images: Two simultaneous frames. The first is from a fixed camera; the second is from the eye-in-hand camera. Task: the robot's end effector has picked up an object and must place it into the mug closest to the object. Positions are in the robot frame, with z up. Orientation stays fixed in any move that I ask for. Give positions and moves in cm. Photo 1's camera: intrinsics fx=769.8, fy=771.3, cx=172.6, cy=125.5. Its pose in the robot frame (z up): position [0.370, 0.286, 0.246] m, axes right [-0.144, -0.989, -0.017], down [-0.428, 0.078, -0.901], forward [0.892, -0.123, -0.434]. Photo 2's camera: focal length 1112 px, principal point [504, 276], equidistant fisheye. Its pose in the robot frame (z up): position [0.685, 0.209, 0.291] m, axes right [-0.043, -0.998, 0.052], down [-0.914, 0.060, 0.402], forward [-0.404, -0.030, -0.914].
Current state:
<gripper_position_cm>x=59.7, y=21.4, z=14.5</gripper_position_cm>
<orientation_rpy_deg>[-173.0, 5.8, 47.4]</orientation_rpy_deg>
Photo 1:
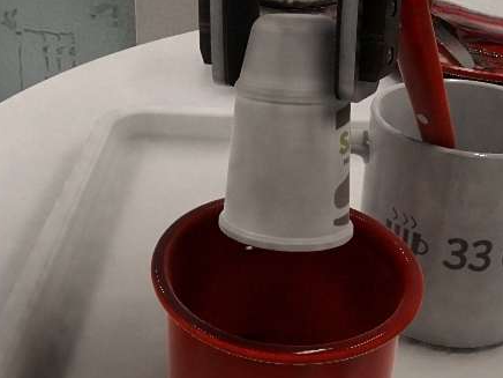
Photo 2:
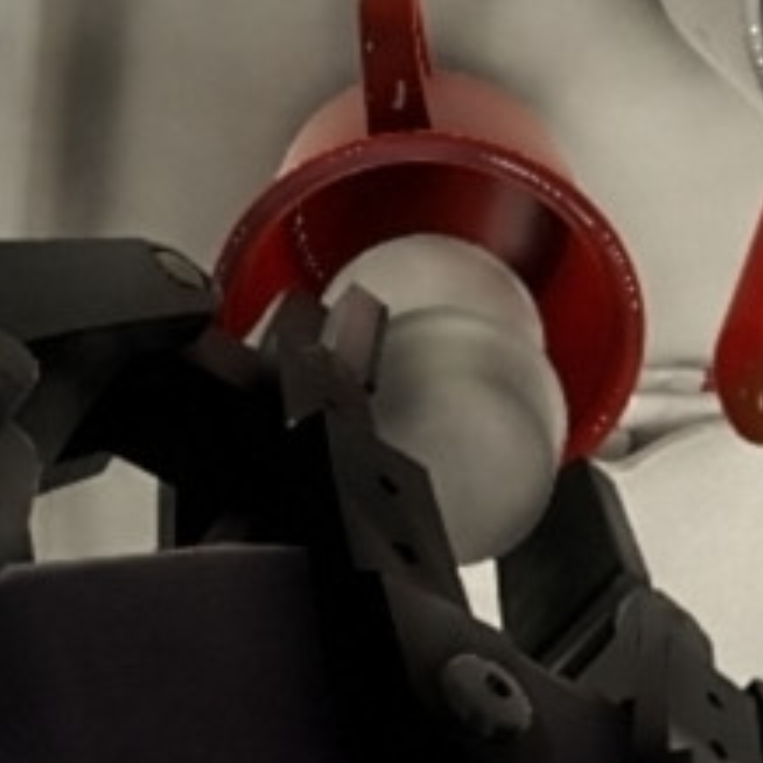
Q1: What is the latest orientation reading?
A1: [-173.0, 5.8, 47.4]
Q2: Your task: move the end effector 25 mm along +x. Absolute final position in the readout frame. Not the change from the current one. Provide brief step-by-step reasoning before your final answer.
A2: Now at x=59.7, y=21.4, z=14.5
Move by x=2.5, y=0.0, z=0.0
x: 59.7 + 2.5 = 62.2
y: 21.4 + 0.0 = 21.4
z: 14.5 + 0.0 = 14.5
Answer: x=62.2, y=21.4, z=14.5
